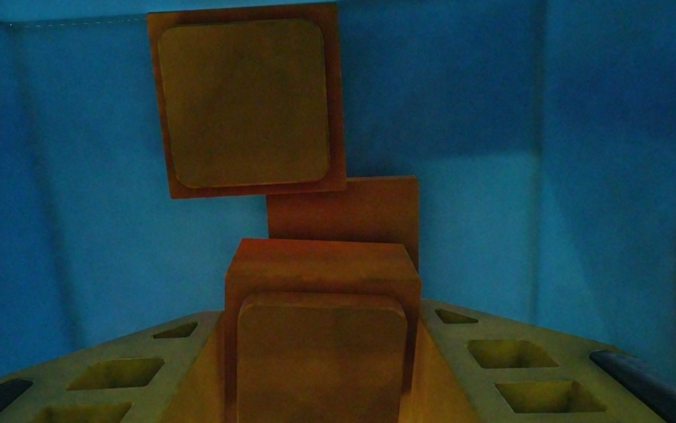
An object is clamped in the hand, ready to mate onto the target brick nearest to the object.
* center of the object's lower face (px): [319, 315]
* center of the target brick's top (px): [347, 323]
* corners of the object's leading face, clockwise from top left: [240, 237], [404, 243], [391, 387], [239, 383]
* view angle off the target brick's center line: 26 degrees
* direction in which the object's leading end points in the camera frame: [-0.04, -0.25, 0.97]
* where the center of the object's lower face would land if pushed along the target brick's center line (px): [320, 298]

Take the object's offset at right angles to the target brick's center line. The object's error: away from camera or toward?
Toward the camera.

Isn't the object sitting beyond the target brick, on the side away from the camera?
No

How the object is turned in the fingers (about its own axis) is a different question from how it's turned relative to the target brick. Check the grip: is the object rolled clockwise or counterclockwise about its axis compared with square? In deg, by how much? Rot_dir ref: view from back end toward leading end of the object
5 degrees clockwise

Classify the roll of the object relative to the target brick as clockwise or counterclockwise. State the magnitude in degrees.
5 degrees clockwise

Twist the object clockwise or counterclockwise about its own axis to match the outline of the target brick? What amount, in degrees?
5 degrees counterclockwise
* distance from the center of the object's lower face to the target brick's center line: 8.5 mm
